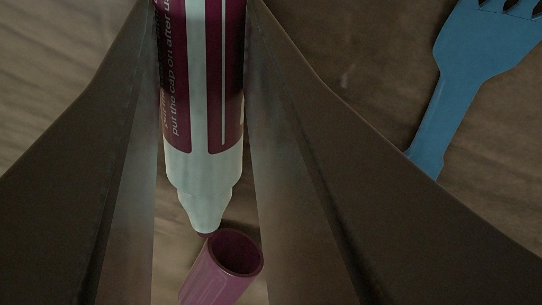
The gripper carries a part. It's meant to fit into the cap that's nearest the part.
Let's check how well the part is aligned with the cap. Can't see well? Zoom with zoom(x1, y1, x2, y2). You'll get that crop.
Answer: zoom(80, 75, 310, 305)
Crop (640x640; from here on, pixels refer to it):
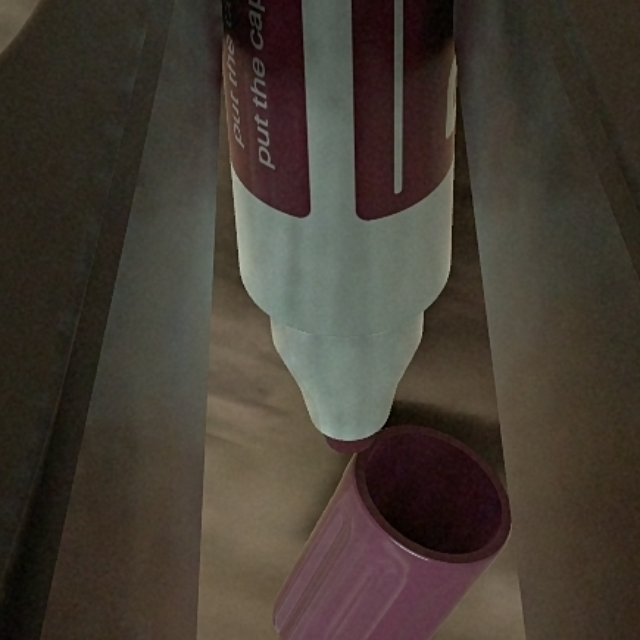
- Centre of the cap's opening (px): [434, 492]
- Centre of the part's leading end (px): [350, 443]
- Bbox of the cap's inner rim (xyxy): [365, 433, 501, 553]
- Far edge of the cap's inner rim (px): [459, 449]
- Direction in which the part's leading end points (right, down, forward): [-0.06, 0.72, 0.69]
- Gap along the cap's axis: 2.7 mm
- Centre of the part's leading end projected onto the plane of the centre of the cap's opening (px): [339, 461]
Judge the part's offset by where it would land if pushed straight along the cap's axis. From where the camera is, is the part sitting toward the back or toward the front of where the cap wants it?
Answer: front
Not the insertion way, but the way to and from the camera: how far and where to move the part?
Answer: 3.6 mm farther from the camera
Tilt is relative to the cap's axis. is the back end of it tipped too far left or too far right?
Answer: left
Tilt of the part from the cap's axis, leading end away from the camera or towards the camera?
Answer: Away
